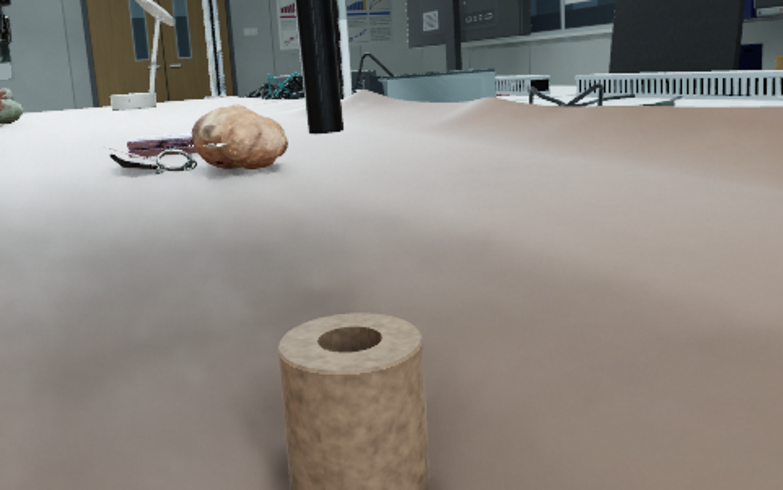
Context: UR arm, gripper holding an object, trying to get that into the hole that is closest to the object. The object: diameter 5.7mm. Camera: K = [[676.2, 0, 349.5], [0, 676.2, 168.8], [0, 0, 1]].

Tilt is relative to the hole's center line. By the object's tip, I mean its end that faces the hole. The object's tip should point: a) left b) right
a
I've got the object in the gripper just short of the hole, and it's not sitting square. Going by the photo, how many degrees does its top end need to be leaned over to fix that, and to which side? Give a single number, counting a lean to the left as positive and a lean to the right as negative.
-2°
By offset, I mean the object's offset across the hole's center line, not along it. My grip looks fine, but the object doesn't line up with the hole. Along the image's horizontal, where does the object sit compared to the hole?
To the left of it.
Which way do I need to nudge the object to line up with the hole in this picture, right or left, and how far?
Right, 1.4 mm
